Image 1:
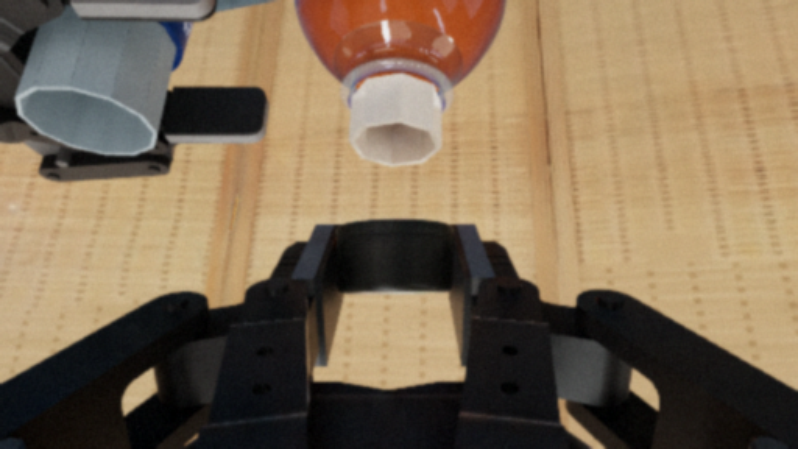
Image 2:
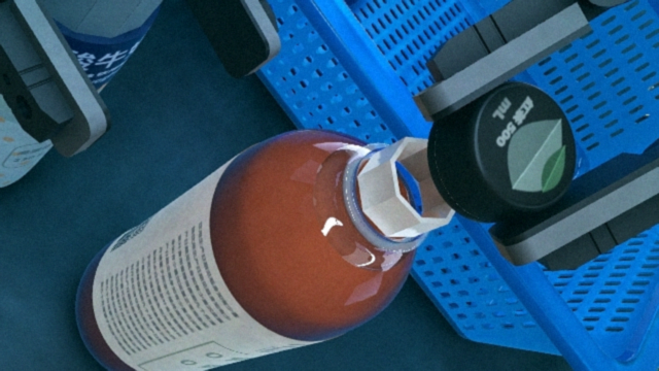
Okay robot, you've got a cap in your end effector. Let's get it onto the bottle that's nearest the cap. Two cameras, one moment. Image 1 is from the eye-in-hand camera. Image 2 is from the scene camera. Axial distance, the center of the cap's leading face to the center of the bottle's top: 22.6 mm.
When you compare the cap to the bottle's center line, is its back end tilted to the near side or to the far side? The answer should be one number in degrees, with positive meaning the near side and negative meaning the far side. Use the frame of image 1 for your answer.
-13
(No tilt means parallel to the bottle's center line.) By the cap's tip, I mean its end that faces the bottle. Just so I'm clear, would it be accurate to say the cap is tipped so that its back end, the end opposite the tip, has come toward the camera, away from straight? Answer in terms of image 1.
No
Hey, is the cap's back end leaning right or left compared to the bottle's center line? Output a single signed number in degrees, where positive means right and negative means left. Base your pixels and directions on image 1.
2
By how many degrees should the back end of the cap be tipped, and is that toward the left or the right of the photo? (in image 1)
2°, toward the left.
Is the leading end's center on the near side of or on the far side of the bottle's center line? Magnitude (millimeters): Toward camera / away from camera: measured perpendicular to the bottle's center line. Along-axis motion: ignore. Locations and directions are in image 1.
4 mm to the far side
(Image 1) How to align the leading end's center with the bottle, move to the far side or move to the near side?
near side
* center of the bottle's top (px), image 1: [395, 145]
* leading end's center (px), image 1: [394, 227]
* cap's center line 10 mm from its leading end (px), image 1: [394, 265]
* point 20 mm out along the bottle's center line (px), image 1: [393, 212]
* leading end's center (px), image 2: [480, 159]
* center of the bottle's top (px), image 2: [427, 180]
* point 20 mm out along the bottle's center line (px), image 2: [481, 155]
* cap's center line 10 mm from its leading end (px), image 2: [507, 151]
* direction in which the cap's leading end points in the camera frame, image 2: [-0.43, 0.16, 0.89]
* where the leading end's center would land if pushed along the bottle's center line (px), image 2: [418, 187]
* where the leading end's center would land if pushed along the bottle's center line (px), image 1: [396, 152]
